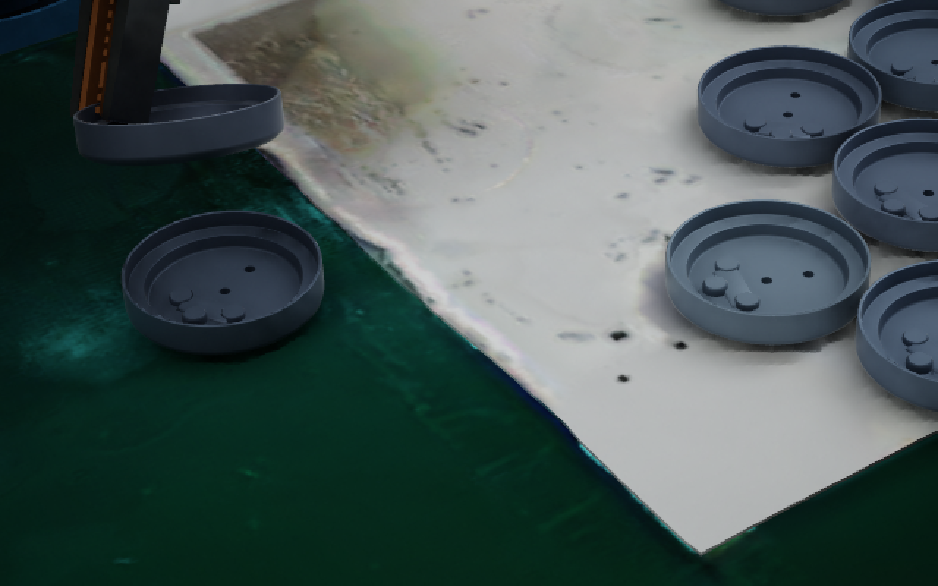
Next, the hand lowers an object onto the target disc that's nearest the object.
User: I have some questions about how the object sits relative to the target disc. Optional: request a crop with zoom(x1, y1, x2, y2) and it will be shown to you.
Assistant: zoom(0, 0, 490, 490)
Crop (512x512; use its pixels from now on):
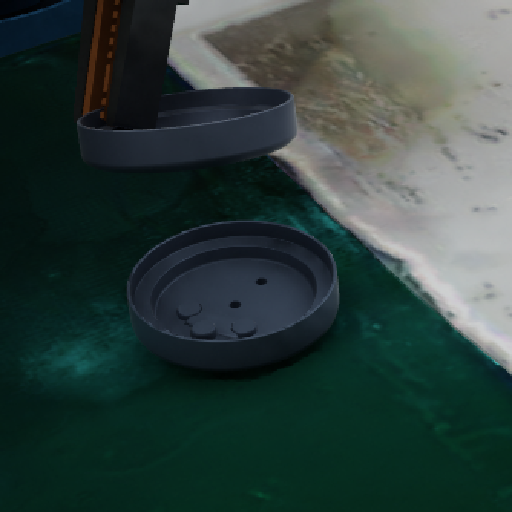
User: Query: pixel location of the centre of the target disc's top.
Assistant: (231, 278)
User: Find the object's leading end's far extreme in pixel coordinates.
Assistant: (189, 134)
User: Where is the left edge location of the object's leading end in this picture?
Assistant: (86, 165)
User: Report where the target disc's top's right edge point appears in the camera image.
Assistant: (337, 265)
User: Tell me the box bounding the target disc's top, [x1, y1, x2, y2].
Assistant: [126, 220, 336, 341]
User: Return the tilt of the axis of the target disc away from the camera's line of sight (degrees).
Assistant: 55.1 degrees
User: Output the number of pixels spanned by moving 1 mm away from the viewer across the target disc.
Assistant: 1.9
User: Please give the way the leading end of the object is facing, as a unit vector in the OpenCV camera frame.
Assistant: [0.10, 0.96, 0.26]
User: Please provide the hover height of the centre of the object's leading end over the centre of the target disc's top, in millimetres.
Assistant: 42 mm
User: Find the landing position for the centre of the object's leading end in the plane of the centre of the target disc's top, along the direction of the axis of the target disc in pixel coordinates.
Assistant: (207, 268)
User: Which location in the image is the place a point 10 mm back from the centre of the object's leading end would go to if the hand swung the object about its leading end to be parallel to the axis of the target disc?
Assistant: (187, 123)
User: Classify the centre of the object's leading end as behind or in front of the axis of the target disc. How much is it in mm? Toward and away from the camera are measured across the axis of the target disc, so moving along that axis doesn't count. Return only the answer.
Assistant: behind, 7 mm
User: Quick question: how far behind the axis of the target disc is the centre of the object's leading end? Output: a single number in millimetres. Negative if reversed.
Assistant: 7
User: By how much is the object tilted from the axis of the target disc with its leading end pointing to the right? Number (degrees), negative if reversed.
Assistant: 0.3
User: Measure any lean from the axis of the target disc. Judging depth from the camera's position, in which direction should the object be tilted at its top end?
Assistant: Toward the camera's position
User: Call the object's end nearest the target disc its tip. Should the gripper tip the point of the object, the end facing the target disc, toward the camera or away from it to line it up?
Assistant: Away from it
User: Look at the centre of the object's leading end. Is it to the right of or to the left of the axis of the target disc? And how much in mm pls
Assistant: left, 7 mm
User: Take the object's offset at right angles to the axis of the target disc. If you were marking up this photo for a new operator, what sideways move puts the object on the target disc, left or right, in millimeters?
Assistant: Right, 7 mm
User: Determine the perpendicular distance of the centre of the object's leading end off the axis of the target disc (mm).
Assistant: 10 mm
